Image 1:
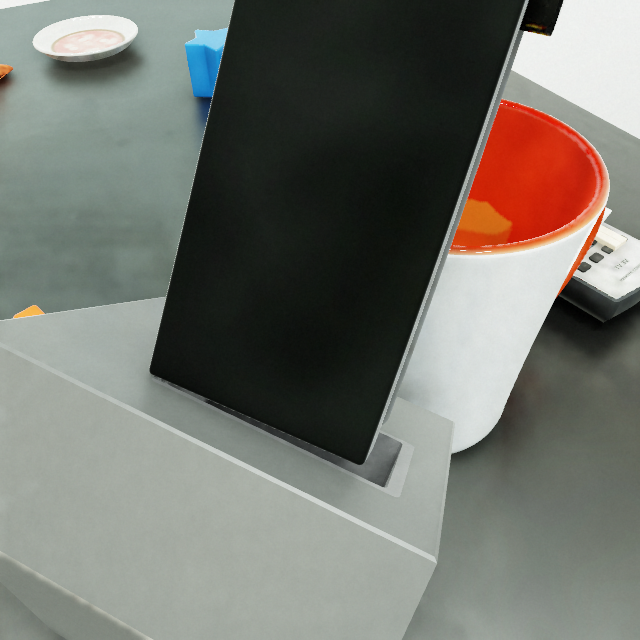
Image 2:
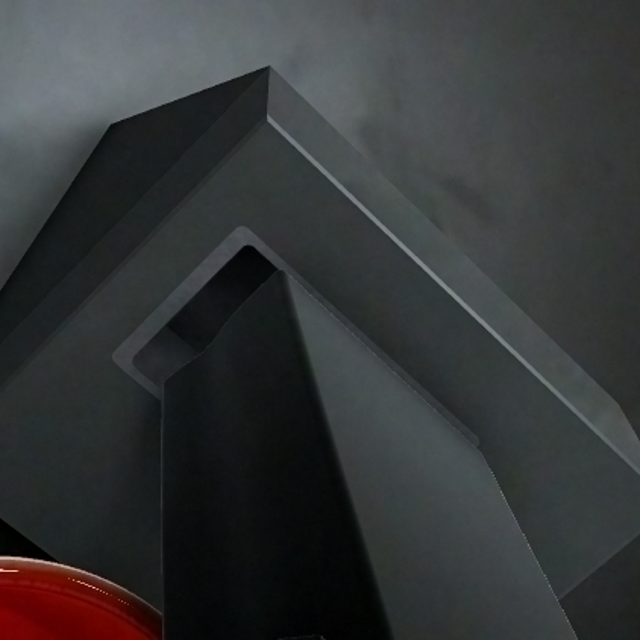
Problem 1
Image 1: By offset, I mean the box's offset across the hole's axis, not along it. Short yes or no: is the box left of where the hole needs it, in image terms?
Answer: Yes
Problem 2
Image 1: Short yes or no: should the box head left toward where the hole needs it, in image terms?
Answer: No
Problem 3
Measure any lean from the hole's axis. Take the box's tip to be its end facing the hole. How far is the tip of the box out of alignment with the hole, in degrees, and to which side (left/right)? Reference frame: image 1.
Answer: 4 degrees, right
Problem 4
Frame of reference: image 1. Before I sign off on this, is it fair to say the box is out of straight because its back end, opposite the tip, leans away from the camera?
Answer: No
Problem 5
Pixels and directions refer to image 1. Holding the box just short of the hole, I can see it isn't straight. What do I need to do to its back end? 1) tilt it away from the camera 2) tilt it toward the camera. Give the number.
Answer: 1
